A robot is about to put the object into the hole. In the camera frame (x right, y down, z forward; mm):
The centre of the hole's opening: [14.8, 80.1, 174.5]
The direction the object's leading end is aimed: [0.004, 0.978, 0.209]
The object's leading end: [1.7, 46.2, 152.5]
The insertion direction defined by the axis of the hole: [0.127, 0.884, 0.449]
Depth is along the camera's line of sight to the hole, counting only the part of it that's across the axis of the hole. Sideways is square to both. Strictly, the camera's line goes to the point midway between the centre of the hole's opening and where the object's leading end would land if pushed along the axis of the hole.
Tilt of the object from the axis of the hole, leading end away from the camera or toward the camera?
Toward

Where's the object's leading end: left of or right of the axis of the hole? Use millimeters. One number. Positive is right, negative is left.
-8.2

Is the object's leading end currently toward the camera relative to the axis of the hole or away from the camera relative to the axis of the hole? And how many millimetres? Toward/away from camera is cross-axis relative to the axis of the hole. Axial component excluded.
Toward, 3.7 mm

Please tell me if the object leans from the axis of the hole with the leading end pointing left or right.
Left
